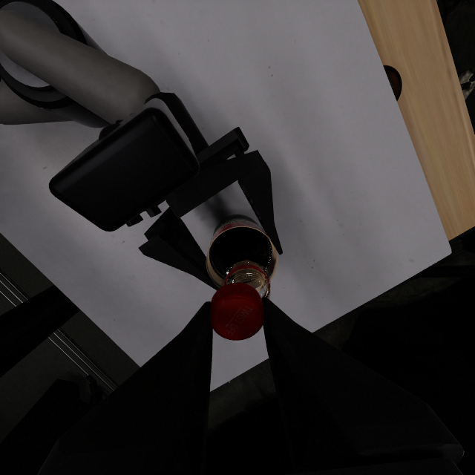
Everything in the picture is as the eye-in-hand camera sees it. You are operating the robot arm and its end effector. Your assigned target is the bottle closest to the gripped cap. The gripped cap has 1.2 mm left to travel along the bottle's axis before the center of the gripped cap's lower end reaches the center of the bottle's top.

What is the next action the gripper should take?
Swing the gripped cap's tail end 2° towards the camera, pivoting on its leading end. Move the gripped cap 8 mm right and 2 mm towards the camera. Then slide it straight on.
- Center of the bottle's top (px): (248, 298)
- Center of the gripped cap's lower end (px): (236, 304)
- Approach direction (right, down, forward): [-0.05, -0.25, 0.97]
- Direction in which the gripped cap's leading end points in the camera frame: [-0.06, -0.29, 0.96]
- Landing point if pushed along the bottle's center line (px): (236, 303)
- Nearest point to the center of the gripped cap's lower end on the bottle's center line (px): (249, 299)
